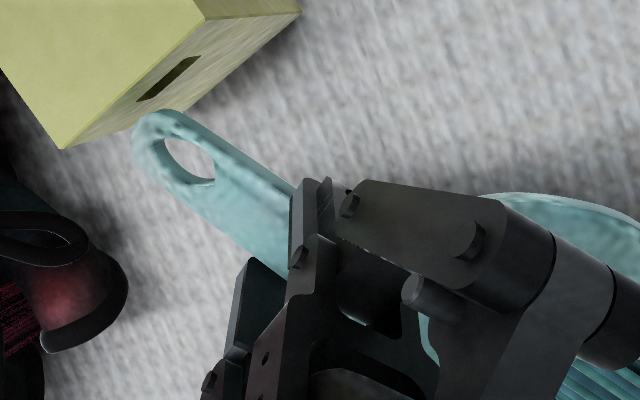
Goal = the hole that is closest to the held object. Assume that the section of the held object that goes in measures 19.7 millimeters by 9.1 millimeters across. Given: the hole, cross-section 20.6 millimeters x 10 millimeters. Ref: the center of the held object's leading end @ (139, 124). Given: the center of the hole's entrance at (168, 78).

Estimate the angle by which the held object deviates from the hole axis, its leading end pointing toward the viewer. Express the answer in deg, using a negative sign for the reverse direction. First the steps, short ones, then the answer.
If it were straight, the held object would be seen about 79° from end-on
It's seen about 74° from end-on
Its tail end leans 79 - 74 = 5° toward the viewer, so its leading end points away from the viewer
Answer: -5

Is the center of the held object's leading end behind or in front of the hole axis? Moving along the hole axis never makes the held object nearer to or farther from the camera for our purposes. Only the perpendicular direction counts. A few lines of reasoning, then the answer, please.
Leading end at (139, 124), hole at (168, 78)
Gap along the axis ≈ 4.8 mm
Pushed straight in, it lands at (129, 109)
Its miss has a component of 3.9 px away from the viewer
Scale that way ≈ 0.81 px/mm
Offset = 3.9 / 0.81 = 4.8 mm
Answer: Behind

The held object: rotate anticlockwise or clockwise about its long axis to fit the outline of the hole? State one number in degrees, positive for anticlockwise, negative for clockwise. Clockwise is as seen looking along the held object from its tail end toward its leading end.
+2

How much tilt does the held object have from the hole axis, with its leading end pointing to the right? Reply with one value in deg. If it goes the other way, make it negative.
-19

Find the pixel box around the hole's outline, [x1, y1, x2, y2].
[133, 54, 203, 103]

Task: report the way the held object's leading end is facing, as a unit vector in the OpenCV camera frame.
[-0.81, -0.58, 0.02]

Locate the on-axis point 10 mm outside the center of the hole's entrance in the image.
(190, 109)

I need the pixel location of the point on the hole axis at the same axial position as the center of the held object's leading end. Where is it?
(178, 93)

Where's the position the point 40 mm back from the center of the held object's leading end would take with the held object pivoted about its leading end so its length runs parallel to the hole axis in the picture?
(224, 242)
